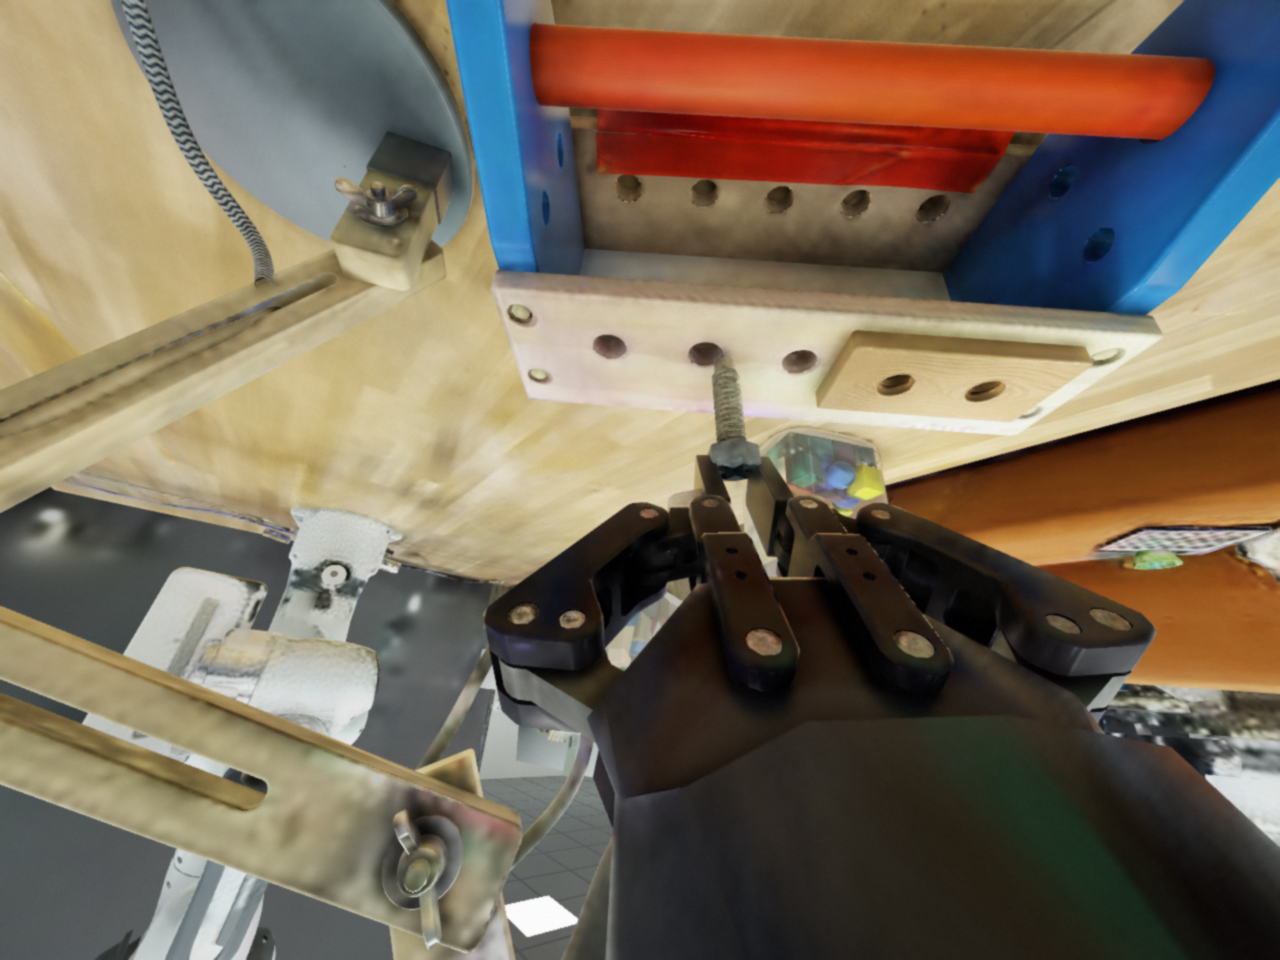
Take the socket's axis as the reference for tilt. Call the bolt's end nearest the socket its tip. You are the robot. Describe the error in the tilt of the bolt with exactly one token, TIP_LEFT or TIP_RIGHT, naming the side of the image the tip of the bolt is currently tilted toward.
TIP_LEFT
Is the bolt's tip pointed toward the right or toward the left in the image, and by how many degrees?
Toward the left, 4°
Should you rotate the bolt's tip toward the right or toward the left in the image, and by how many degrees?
Toward the right, 4°
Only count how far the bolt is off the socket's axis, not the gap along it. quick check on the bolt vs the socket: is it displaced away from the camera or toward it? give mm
away from the camera, 2.1 mm
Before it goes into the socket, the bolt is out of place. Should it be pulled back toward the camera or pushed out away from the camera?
Pulled back
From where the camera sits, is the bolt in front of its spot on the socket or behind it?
behind
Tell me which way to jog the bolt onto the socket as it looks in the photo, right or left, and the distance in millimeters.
Left, 8.0 millimeters
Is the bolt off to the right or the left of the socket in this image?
The right
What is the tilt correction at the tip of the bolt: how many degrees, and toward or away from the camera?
3° away from the camera
